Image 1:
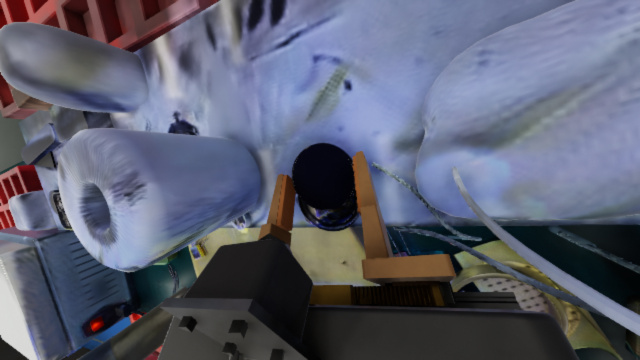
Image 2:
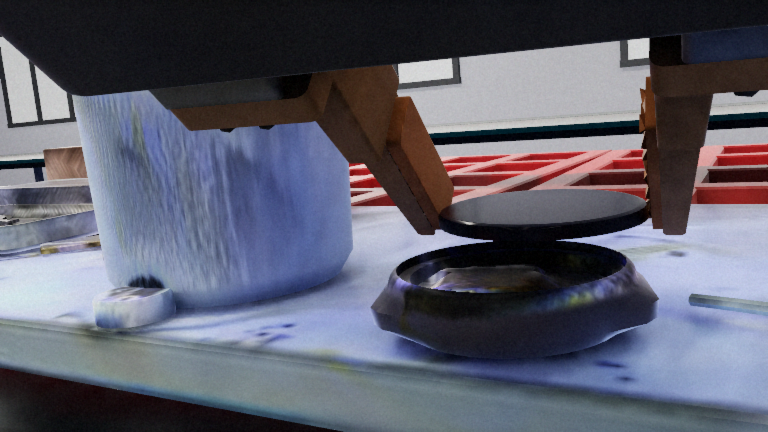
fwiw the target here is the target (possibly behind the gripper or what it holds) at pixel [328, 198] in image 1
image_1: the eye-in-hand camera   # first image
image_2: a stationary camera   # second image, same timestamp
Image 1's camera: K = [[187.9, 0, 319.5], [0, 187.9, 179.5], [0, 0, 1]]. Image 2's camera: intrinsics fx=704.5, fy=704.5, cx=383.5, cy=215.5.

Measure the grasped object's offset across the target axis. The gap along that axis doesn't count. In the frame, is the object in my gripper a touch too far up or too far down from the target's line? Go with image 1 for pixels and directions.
up

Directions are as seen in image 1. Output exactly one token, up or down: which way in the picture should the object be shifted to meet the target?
down

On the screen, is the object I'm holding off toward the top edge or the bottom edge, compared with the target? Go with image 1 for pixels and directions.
top

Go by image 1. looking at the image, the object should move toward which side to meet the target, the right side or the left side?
the right side
